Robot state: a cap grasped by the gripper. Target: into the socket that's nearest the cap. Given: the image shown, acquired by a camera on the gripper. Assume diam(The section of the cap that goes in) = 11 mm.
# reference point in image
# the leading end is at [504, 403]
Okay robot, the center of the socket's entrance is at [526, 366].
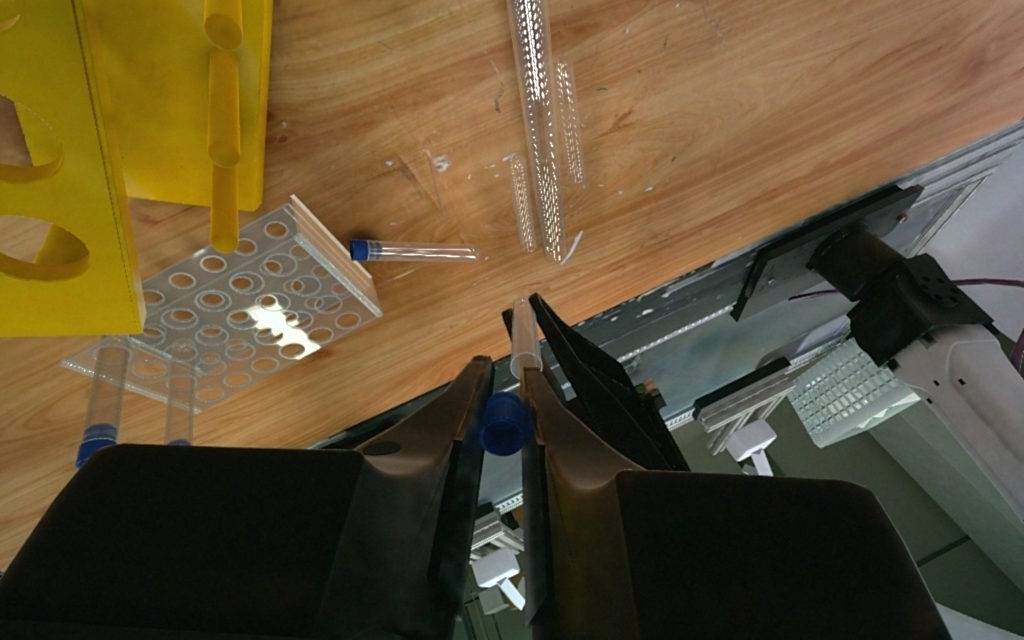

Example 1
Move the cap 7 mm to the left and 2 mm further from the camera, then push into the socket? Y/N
No. That move goes the wrong way. Swing the cap's tail end 2 degrees nearer to the camera, pivoting on its leading end. Move the cap 7 mm to the right and 2 mm further from the camera. Then push it straight in.
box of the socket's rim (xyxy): [511, 353, 541, 379]
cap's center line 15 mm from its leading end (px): [502, 434]
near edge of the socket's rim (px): [526, 353]
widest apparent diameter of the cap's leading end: 35 px
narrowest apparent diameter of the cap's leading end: 29 px
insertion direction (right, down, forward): [0.01, -0.35, 0.94]
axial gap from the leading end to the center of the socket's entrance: 30 mm
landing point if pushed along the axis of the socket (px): [506, 360]
